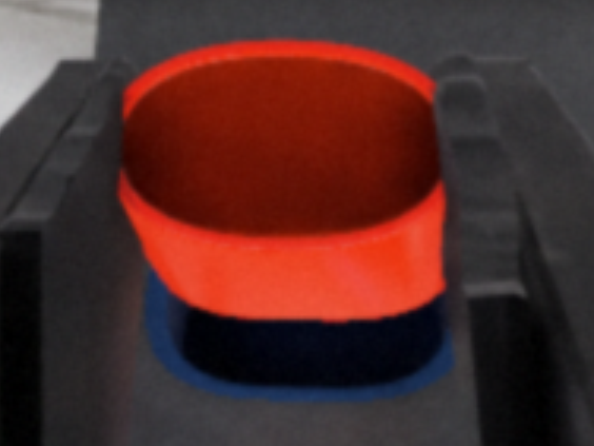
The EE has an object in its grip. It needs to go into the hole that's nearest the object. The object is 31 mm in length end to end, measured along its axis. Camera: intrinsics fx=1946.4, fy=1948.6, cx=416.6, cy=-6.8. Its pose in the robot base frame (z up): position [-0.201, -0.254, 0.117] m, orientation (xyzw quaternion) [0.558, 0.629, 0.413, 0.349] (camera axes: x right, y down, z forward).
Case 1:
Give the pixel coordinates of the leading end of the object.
(306, 223)

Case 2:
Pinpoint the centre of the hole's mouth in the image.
(308, 299)

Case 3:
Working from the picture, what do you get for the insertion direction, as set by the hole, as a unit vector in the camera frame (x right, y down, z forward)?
[-0.02, 0.42, 0.91]

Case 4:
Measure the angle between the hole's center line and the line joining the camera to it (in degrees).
16

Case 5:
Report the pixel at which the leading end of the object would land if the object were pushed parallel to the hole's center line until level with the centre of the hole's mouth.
(313, 301)

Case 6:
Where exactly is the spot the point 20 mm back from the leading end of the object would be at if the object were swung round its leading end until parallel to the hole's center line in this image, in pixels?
(299, 142)

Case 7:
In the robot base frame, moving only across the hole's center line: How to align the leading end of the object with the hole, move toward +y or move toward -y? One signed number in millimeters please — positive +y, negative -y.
-0.5

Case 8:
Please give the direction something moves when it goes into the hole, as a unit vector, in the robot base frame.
[0.99, 0.11, 0.00]

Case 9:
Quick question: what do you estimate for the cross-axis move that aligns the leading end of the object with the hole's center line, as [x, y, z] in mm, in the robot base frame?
[0.1, -0.5, -0.1]

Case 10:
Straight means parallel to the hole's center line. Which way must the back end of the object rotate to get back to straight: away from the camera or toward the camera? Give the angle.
Away from the camera, 7°

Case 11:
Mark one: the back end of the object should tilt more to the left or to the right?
right

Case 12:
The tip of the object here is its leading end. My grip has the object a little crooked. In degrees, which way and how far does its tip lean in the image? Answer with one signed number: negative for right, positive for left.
-2°

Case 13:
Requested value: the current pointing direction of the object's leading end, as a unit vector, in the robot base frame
[0.98, 0.14, -0.13]
